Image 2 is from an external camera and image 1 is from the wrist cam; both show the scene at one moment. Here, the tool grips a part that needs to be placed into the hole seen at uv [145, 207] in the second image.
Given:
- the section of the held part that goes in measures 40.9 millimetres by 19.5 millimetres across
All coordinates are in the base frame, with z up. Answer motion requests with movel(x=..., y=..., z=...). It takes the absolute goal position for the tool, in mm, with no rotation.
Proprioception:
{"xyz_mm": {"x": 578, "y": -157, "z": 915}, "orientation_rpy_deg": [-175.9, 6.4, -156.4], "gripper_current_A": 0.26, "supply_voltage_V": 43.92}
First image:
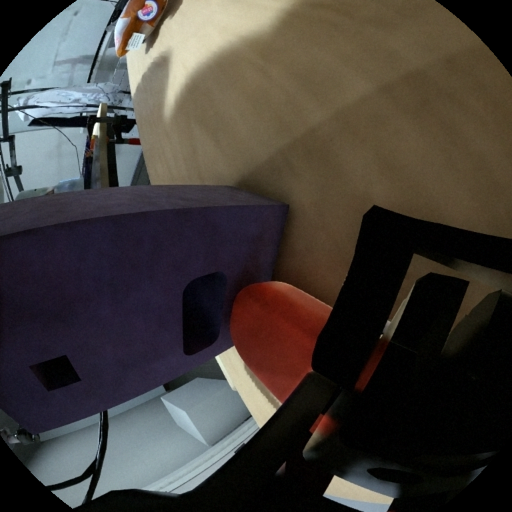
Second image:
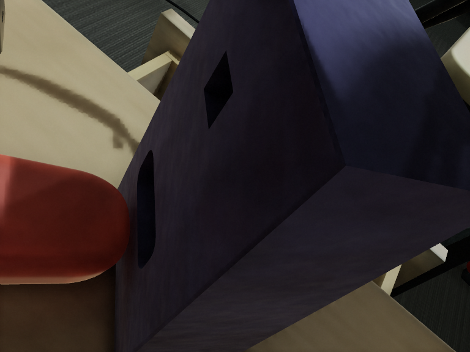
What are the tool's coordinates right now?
{"x": 578, "y": -157, "z": 915}
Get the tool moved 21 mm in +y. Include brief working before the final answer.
Now at {"x": 578, "y": -157, "z": 915}
Move by {"x": 0, "y": 21, "z": 0}
x: 578 + 0 = 578
y: -157 + 21 = -136
z: 915 + 0 = 915
Answer: movel(x=578, y=-136, z=915)
